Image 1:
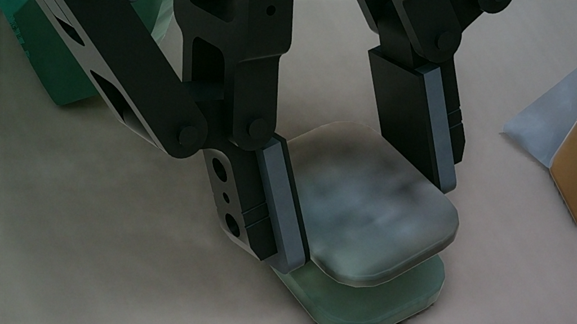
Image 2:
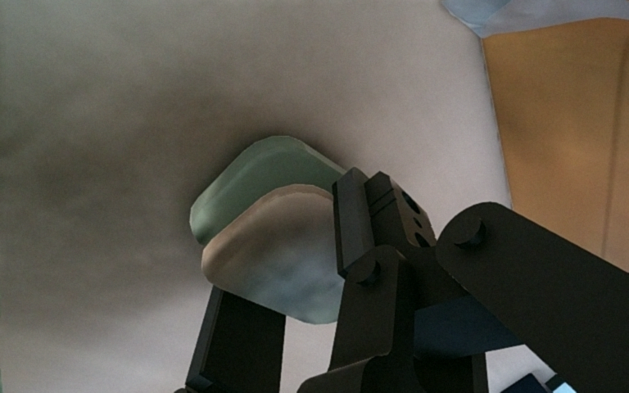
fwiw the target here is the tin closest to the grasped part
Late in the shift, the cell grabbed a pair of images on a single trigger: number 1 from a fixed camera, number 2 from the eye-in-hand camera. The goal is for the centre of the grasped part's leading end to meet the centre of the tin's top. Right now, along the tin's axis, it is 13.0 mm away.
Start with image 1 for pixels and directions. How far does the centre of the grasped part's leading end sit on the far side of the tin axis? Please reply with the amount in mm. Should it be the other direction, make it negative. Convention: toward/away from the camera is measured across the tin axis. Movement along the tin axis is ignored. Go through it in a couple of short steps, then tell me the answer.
Image 1: leading end at [352, 206], tin at [344, 236]
Image 2: leading end at [311, 258], tin at [295, 222]
Let g be the gap along the axis, d the offset away from image 1's camera, and s the offset to the right in image 1
s ≈ 0.0 mm
In image 1 it looks 8.1 mm out along the axis: 0.66 g + 0.75 d = 8.1
In image 2 it looks 10.5 mm out along the axis: 0.78 g - 0.6 d + 0.2 s = 10.5
Solving: g = 13.0 mm, d = -0.6 mm
Final answer: -0.6
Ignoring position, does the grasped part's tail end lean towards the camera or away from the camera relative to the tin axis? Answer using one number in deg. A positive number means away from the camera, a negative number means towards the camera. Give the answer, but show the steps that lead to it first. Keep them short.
If it were straight, the grasped part would be seen about 42° from end-on
It's seen about 45° from end-on
Its tail end leans 45 - 42 = 3° away from the camera, so its leading end points towards the camera
Final answer: 3
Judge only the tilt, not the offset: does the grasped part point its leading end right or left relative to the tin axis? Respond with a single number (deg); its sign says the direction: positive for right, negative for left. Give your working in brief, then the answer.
Leading end at [352, 206]
10 mm back along its center line: [352, 177]
If it were straight, that would be at [359, 179]
The difference has a component of 7.0 px left
At about 4.01 px/mm, that's 7.0 / 4.01 = 1.7 mm
Its tail end leans asin(1.7 / 10) = 10° that way, so its leading end points right
Final answer: 10
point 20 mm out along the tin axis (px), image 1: [357, 185]
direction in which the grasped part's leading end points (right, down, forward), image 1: [0.01, 0.72, 0.69]
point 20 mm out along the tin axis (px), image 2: [320, 277]
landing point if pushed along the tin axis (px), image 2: [295, 224]
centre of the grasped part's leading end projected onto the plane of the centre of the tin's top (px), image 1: [343, 238]
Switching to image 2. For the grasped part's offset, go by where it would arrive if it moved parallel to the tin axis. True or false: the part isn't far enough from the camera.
False
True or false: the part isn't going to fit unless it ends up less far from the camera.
True
